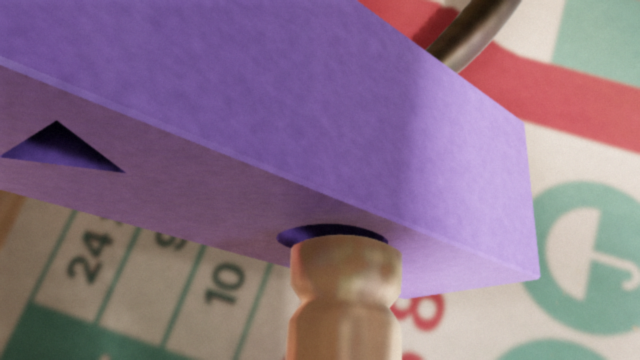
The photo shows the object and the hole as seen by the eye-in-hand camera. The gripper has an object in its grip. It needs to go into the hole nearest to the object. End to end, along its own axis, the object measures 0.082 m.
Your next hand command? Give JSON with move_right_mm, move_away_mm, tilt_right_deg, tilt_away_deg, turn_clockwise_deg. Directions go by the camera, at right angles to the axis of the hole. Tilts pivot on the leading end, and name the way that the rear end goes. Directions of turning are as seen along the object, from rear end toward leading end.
{"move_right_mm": -2.0, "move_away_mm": 2.7, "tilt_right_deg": 1, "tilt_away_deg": 0, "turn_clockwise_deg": 0}
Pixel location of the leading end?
[347, 249]
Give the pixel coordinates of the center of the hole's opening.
[332, 241]
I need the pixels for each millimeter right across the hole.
7.3
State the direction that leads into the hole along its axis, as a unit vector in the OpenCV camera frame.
[0.02, -0.93, 0.37]
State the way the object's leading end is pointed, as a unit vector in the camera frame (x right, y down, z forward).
[0.04, -0.93, 0.37]
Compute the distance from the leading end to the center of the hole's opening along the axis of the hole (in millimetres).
2 mm
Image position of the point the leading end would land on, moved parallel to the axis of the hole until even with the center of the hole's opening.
[347, 235]
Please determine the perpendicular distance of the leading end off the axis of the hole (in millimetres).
3 mm
